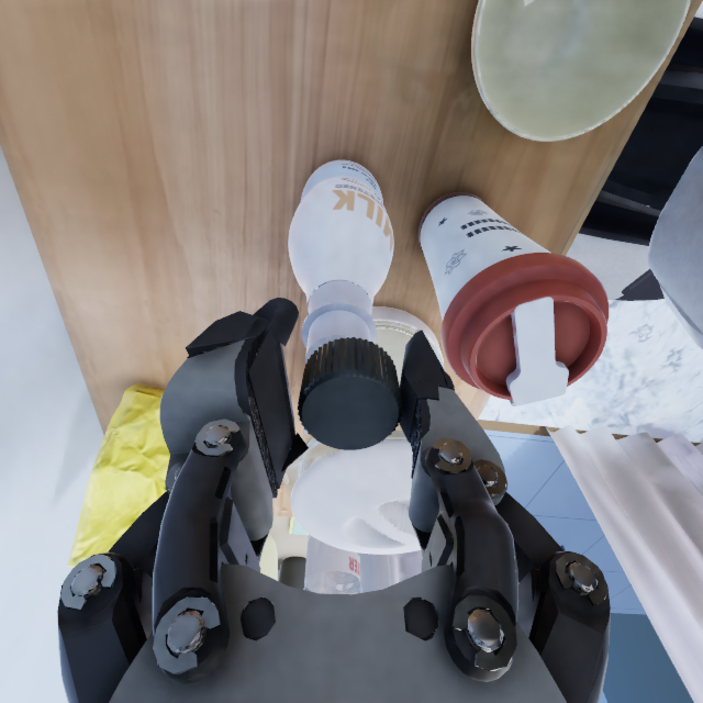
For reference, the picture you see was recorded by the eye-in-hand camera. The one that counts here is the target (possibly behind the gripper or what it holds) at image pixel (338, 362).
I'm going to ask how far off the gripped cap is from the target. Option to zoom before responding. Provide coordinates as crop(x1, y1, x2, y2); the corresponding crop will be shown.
crop(230, 260, 420, 450)
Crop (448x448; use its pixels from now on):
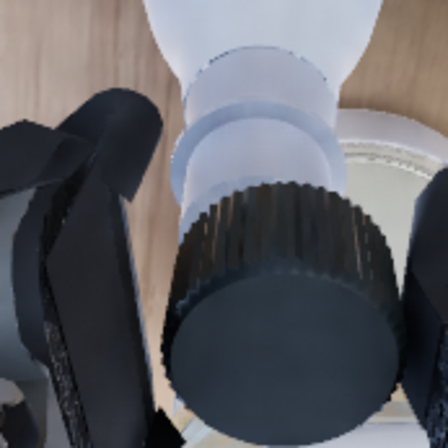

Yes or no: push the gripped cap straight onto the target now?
No. Swing the gripped cap's rear end 6° away from the camera, pivoting on its leading end. Shift the gripped cap 0.0042 m left and 0.0080 m away from the camera. Then guide it straight on.
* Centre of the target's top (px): [257, 240]
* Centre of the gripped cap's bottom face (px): [284, 275]
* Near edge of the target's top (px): [256, 175]
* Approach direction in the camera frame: [-0.01, -0.61, 0.80]
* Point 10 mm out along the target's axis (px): [256, 280]
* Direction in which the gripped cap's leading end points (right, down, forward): [0.00, -0.53, 0.85]
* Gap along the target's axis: 0.0178 m
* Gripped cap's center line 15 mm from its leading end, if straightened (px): [285, 351]
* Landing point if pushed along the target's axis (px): [283, 201]
